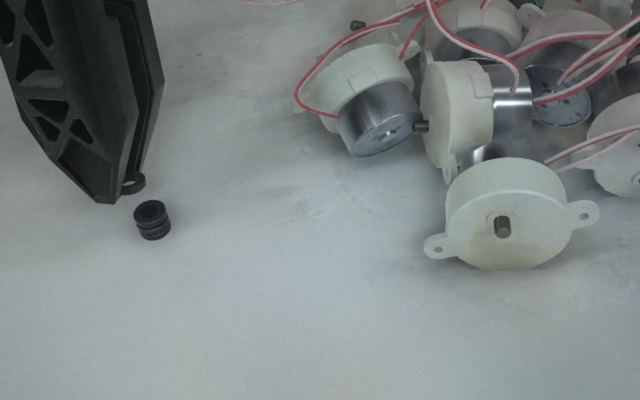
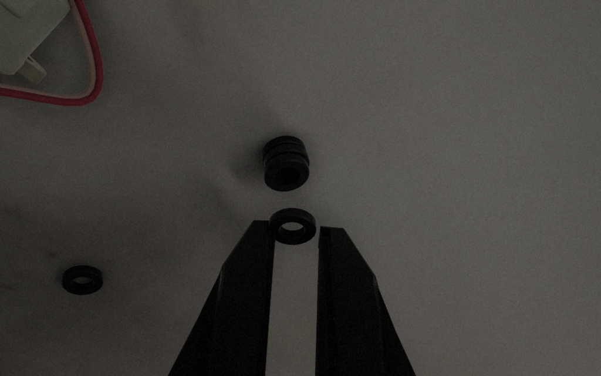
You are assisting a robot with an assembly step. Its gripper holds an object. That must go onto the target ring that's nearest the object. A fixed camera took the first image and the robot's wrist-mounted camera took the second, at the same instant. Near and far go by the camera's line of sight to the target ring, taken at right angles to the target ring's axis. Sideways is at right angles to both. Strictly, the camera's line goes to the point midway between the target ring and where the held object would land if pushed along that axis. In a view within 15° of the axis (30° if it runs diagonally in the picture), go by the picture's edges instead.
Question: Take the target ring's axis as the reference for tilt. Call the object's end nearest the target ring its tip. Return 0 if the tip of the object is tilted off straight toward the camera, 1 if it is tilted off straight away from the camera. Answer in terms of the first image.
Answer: 0
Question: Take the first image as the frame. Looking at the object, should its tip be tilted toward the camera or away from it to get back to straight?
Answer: away
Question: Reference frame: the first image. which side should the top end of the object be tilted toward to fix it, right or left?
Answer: left
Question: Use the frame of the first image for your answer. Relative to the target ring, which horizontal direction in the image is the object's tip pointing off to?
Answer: Left
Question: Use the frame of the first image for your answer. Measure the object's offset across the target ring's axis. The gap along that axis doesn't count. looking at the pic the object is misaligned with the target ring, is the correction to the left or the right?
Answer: to the right
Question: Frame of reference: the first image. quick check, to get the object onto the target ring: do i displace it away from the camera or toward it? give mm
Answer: toward the camera, 2.3 mm
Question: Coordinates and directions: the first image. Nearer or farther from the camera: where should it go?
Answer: nearer
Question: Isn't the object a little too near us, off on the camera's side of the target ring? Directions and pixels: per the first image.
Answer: No
